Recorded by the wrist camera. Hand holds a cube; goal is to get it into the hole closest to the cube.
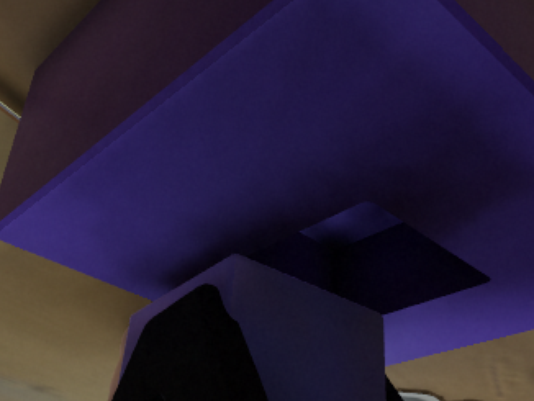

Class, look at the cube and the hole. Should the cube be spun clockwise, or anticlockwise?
clockwise

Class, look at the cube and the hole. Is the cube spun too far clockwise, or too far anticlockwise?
anticlockwise

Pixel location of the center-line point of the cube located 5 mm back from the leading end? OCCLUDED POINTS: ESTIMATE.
(250, 343)

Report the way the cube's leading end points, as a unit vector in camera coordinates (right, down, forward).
[0.09, -0.86, 0.50]

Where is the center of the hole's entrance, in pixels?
(348, 276)

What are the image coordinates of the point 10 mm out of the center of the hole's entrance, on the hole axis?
(349, 338)

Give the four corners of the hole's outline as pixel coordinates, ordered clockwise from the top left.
(208, 273), (368, 199), (494, 280), (334, 330)

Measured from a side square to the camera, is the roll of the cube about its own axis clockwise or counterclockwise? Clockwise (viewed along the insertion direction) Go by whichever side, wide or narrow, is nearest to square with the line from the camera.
clockwise

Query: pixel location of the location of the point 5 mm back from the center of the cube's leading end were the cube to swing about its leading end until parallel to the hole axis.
(250, 343)

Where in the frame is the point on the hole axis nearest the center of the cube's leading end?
(348, 306)

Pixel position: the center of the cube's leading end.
(252, 312)

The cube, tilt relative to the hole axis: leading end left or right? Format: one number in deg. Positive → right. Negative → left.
+1

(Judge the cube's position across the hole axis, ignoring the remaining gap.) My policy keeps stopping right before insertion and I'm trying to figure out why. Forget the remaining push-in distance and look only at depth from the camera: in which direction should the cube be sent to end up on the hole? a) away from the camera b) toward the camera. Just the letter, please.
b

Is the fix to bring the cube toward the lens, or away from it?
Toward the lens, 3.4 mm.

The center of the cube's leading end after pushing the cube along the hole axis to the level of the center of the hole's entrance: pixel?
(254, 283)

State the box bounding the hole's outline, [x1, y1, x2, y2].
[208, 199, 494, 330]

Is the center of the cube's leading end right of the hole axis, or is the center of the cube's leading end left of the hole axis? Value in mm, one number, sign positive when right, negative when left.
-14.6

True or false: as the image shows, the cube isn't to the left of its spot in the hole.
False
